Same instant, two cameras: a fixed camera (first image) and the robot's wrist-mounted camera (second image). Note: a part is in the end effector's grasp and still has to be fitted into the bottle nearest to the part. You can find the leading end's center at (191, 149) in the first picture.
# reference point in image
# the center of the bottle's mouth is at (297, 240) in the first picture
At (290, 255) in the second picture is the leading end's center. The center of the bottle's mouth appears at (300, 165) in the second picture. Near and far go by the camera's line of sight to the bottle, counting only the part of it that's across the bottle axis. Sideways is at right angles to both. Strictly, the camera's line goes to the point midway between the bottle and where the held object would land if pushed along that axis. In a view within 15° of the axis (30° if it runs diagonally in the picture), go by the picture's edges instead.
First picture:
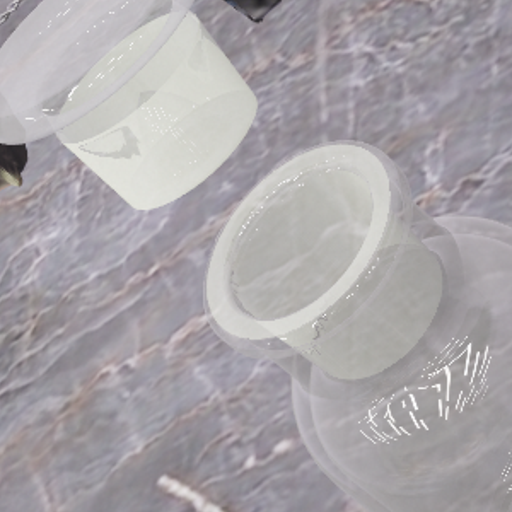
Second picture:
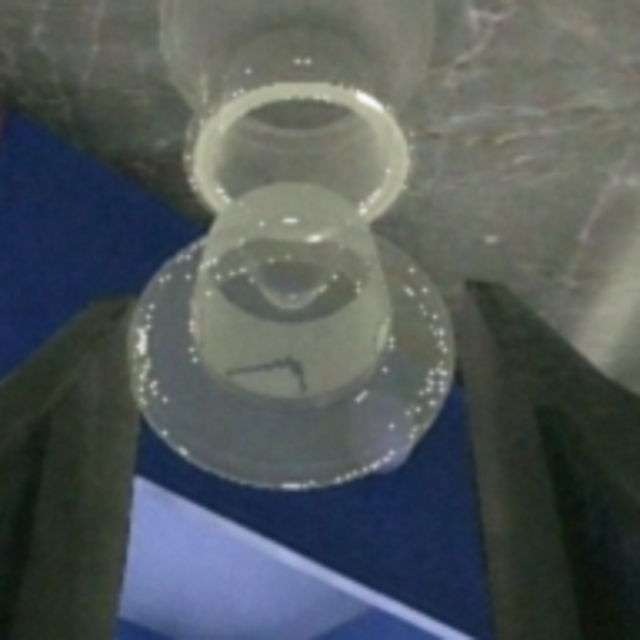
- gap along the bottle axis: 21 mm
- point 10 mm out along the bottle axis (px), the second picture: (302, 213)
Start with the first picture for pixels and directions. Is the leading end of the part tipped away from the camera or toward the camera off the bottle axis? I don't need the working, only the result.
toward
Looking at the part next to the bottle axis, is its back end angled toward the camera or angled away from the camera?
away
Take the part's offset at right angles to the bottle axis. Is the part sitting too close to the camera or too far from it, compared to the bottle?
Too far
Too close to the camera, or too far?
Too far.
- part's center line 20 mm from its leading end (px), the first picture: (97, 44)
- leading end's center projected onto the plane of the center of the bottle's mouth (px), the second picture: (288, 150)
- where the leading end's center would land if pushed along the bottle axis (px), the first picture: (285, 231)
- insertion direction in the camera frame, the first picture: [0.65, 0.51, 0.57]
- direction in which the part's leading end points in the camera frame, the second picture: [-0.01, -0.45, 0.89]
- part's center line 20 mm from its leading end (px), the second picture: (290, 349)
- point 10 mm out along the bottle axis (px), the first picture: (252, 201)
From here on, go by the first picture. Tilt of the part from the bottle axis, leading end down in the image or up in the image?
down
